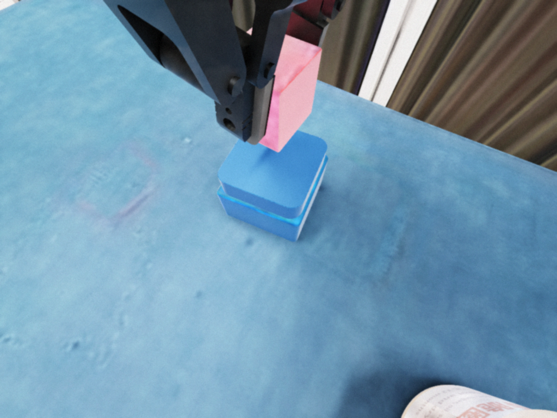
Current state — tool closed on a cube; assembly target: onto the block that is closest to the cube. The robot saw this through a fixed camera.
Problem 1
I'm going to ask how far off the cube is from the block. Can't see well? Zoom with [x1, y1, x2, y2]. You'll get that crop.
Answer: [190, 70, 400, 280]
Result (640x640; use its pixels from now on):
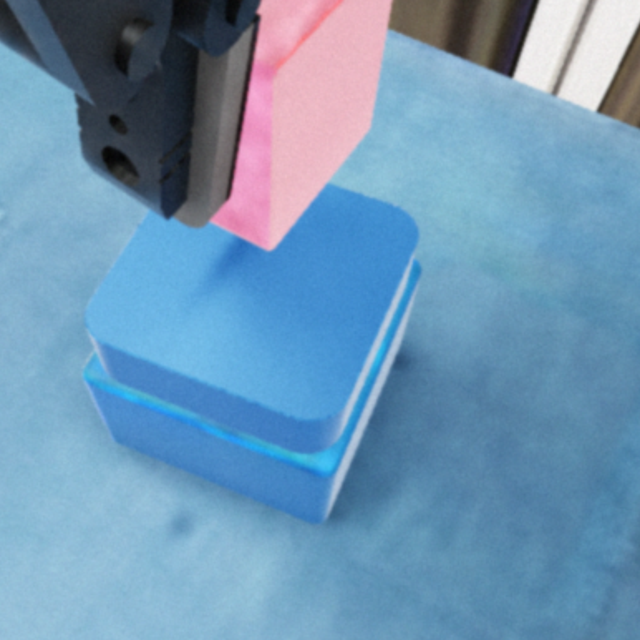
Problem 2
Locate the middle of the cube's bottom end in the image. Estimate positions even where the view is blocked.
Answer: x=240, y=149
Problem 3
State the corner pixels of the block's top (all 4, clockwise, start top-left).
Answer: x=194, y=137, x=430, y=214, x=334, y=434, x=67, y=330
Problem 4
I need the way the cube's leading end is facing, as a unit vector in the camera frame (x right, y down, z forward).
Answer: [-0.02, 0.45, 0.89]
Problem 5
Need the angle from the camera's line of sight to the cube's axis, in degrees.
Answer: 47 degrees
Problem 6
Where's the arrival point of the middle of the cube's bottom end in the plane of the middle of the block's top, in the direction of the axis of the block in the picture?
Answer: x=246, y=260
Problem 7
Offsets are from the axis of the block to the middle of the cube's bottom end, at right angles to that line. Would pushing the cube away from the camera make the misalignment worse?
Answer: Yes
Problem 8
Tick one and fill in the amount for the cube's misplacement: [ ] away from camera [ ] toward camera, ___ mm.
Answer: Away from camera, 2.7 mm
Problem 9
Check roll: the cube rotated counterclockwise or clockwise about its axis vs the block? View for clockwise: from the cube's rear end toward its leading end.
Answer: clockwise
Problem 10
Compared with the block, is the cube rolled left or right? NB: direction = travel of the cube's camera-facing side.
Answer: left
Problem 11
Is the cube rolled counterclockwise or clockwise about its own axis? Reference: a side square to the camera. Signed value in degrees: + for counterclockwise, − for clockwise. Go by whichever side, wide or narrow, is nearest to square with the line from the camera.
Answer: -34
